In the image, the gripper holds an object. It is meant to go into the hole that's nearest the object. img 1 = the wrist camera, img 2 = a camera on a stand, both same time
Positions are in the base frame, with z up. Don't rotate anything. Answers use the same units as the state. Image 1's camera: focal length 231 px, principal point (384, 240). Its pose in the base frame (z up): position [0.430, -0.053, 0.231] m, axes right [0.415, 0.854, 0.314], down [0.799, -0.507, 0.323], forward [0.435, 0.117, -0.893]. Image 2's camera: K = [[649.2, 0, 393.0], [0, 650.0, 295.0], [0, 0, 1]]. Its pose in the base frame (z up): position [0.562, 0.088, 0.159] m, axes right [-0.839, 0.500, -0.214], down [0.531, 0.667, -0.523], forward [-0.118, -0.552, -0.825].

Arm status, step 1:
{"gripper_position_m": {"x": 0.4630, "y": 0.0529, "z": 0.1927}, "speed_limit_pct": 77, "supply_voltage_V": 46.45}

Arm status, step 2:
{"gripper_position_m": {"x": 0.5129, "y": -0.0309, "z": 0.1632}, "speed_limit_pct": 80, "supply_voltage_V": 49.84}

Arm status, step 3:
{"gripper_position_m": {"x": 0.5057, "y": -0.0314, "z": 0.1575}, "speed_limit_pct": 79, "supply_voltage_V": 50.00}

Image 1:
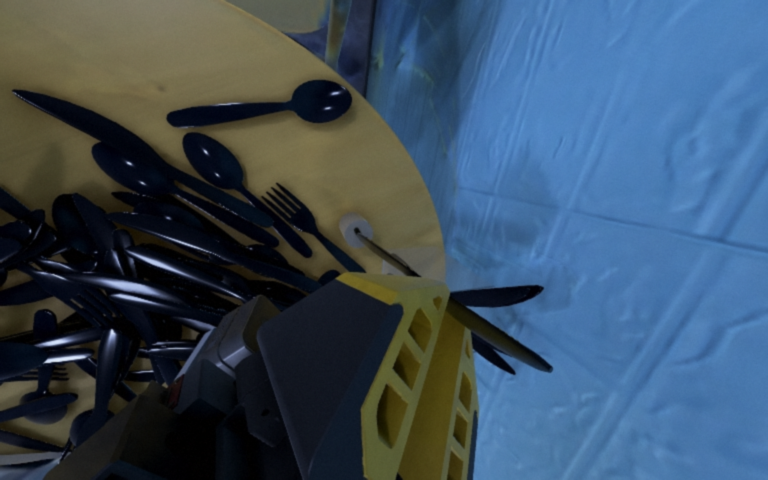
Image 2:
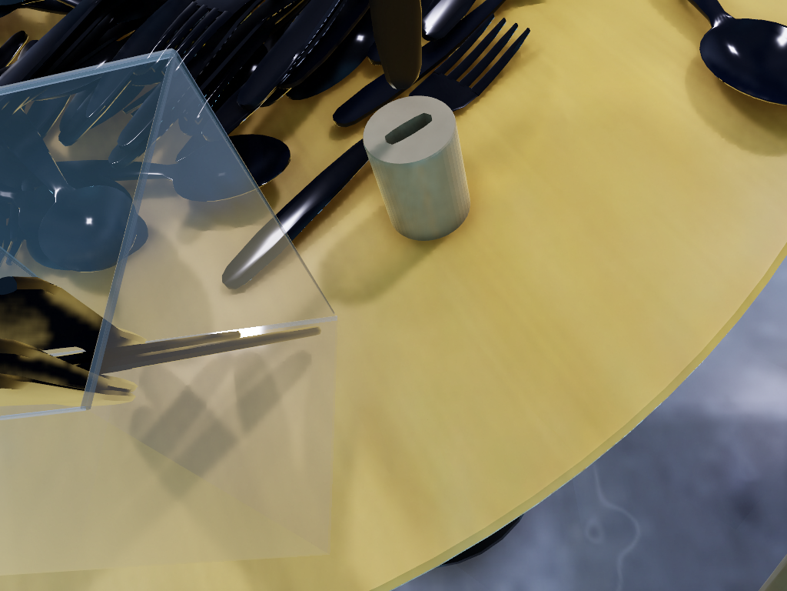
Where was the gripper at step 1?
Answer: {"x": 0.4630, "y": 0.0529, "z": 0.1927}
